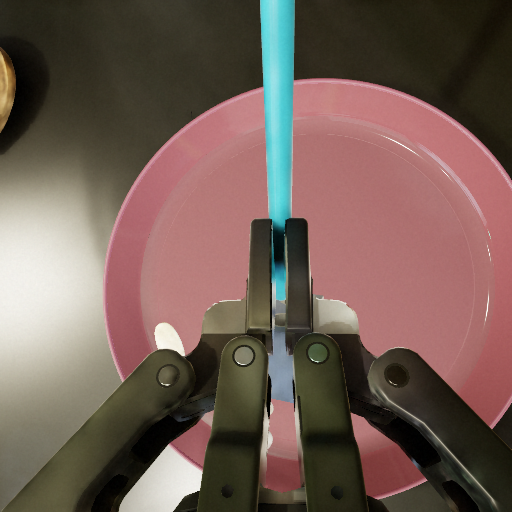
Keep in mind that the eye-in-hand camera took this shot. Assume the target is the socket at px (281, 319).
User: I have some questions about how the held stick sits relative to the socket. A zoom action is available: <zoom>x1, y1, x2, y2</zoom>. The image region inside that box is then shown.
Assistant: <zoom>200, 210, 320, 330</zoom>
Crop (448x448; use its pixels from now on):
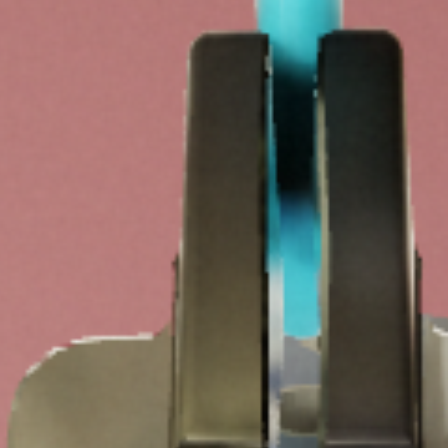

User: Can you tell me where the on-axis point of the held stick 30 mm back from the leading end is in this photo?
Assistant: (300, 113)

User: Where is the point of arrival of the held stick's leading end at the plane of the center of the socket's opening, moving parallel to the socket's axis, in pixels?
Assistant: (303, 375)

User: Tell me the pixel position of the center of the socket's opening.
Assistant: (305, 410)

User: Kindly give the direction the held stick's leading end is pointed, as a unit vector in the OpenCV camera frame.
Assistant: [0.05, 0.67, 0.74]

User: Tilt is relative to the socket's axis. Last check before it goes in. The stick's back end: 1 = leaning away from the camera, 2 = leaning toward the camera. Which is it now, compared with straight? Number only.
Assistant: 2

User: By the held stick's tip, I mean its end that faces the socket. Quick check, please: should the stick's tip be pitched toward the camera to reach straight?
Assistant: Yes

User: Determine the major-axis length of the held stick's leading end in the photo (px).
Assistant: 70 px

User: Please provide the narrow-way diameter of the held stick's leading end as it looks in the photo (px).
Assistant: 56 px

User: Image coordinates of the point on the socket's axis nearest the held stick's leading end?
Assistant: (304, 347)

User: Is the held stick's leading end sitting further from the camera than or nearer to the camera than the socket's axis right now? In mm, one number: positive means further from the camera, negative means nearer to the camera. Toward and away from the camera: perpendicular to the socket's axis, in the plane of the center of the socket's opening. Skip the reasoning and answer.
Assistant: 6.4

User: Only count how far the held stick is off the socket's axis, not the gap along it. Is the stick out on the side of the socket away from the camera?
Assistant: Yes

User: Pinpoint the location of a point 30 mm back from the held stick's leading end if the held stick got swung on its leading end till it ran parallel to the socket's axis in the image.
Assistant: (298, 43)

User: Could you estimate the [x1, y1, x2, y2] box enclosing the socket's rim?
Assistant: [266, 389, 343, 432]

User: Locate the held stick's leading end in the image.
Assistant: (302, 314)

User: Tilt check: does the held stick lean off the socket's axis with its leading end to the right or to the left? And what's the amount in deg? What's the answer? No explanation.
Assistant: 0°

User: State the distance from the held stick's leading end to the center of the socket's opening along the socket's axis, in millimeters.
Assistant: 7.5 mm
